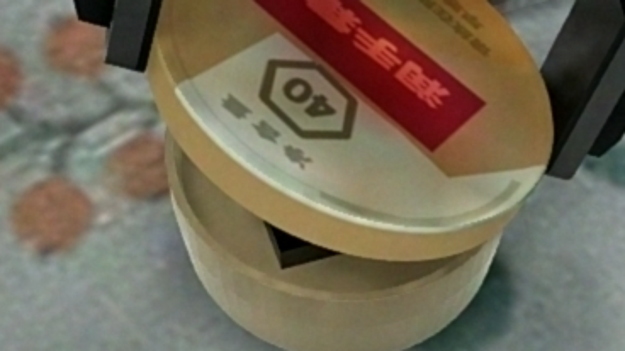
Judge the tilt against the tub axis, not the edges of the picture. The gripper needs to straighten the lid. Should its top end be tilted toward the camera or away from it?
toward
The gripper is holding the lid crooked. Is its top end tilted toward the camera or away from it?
away
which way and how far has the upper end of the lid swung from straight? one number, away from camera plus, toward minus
+9°
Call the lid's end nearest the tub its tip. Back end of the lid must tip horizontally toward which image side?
Left
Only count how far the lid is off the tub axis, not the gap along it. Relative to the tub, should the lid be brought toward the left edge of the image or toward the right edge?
It should be brought toward the left edge.
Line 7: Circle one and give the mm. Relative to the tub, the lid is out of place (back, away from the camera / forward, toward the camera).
Back, away from the camera, 1 mm
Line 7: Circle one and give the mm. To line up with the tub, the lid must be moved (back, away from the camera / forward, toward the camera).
Forward, toward the camera, 1 mm
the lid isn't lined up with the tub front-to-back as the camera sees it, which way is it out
back, away from the camera
